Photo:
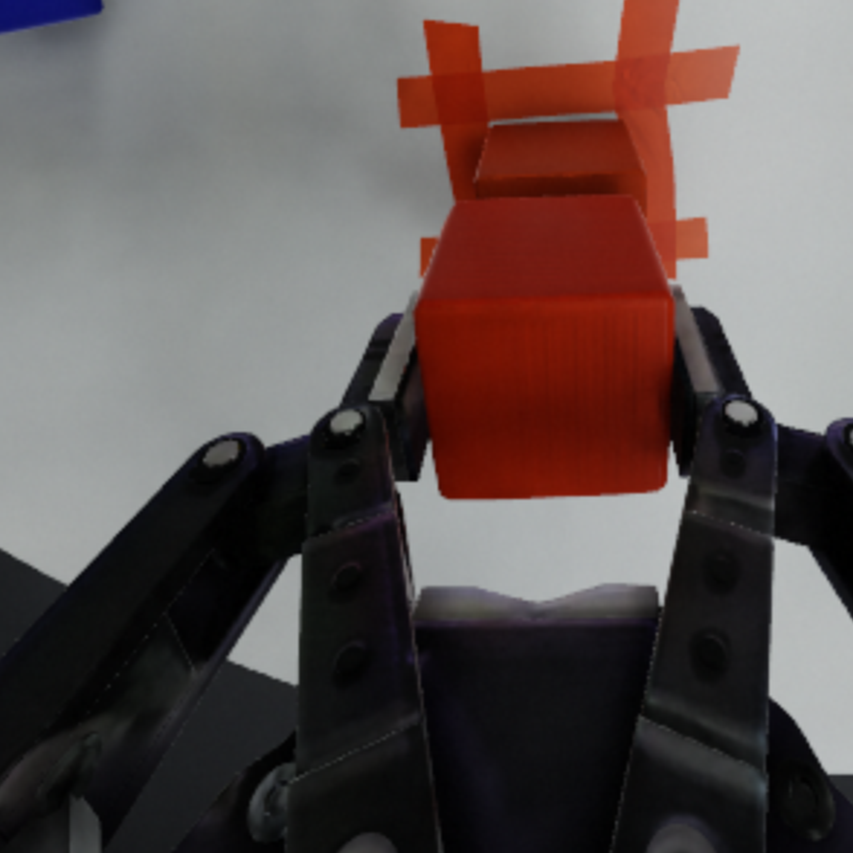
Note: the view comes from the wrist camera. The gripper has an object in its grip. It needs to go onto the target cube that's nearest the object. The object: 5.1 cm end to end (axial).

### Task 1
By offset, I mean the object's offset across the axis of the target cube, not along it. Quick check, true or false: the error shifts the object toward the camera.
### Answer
False
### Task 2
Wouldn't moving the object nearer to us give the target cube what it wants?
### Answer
Yes
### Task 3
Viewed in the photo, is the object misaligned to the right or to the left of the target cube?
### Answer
Left
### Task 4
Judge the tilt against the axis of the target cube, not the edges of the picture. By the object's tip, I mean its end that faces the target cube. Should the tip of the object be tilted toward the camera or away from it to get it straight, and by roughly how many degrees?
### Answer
Toward the camera, 3.0°
